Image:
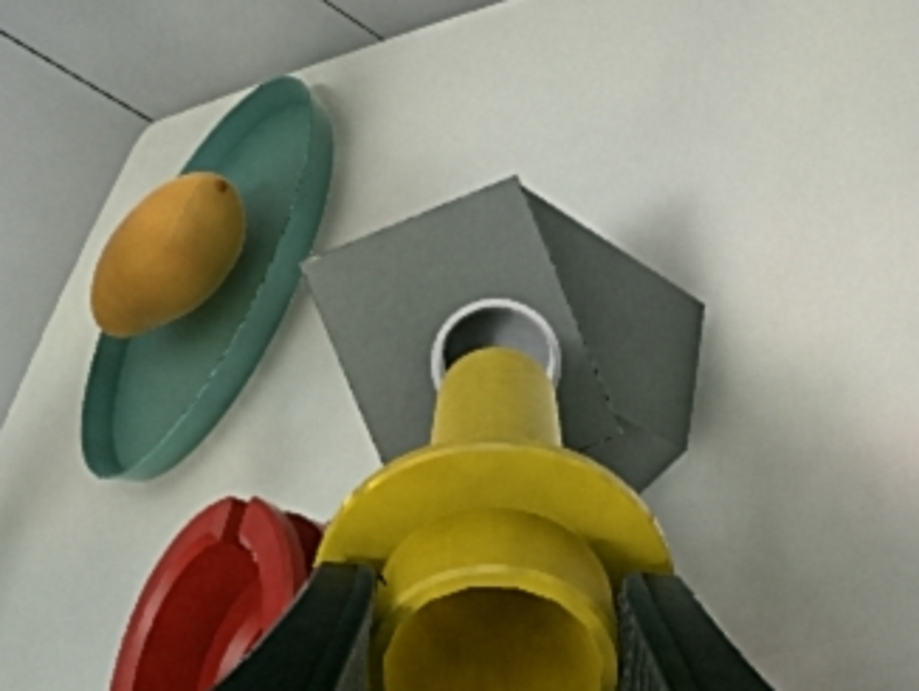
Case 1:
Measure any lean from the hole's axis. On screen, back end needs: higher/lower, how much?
Higher, 13°
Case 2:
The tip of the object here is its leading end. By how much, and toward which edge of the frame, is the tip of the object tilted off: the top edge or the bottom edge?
13° toward the top edge
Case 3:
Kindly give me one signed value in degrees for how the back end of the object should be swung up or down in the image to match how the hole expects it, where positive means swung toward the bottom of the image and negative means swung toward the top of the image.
-13°
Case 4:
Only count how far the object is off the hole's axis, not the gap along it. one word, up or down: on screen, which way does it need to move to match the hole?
up
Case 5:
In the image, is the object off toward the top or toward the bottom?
Bottom
